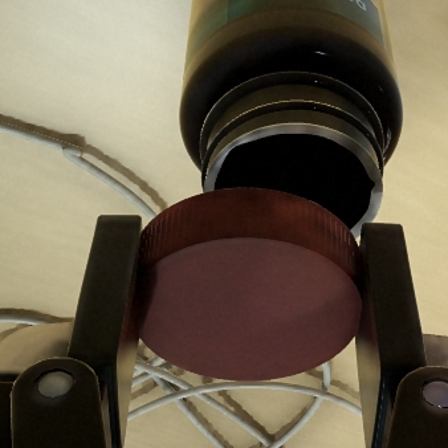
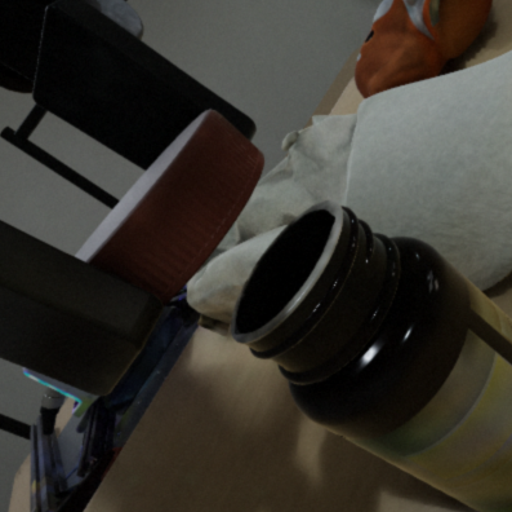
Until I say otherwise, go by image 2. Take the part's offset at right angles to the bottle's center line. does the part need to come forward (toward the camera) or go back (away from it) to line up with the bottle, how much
back, 5.8 mm
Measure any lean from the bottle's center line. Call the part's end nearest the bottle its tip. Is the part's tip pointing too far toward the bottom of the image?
Yes
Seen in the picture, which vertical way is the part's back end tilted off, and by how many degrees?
Up, 3°
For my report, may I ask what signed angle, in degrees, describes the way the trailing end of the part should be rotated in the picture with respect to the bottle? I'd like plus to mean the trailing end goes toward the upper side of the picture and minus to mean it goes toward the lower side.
-3°
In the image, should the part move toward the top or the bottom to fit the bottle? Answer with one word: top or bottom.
top
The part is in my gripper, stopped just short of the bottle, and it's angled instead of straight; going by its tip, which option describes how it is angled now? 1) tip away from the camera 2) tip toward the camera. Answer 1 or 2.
1
